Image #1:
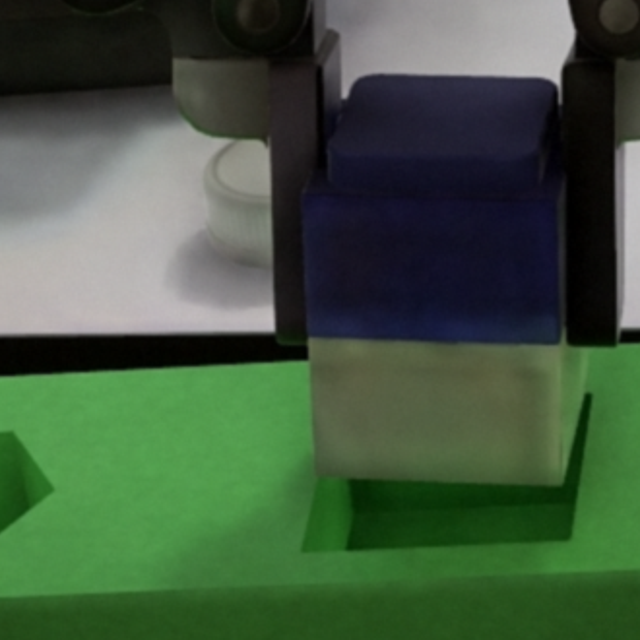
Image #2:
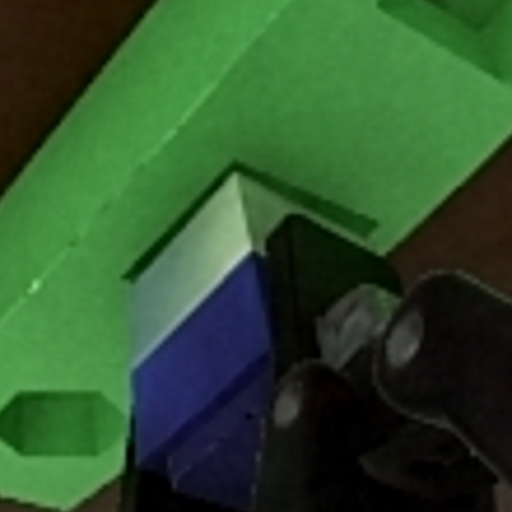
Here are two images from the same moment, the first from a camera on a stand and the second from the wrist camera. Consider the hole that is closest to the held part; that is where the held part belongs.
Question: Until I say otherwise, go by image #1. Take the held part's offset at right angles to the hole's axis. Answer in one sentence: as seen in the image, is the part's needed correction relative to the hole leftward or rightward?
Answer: Its needed correction is leftward.
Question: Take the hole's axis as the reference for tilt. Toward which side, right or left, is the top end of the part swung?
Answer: right
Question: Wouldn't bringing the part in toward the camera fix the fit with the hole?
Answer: Yes
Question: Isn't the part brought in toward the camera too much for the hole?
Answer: No
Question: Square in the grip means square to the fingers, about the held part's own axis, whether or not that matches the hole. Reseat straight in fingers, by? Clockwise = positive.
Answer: -2°
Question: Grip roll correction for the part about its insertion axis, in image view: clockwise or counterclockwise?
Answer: counterclockwise
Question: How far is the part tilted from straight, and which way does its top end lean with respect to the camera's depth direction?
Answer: 5 degrees, top end away from the camera
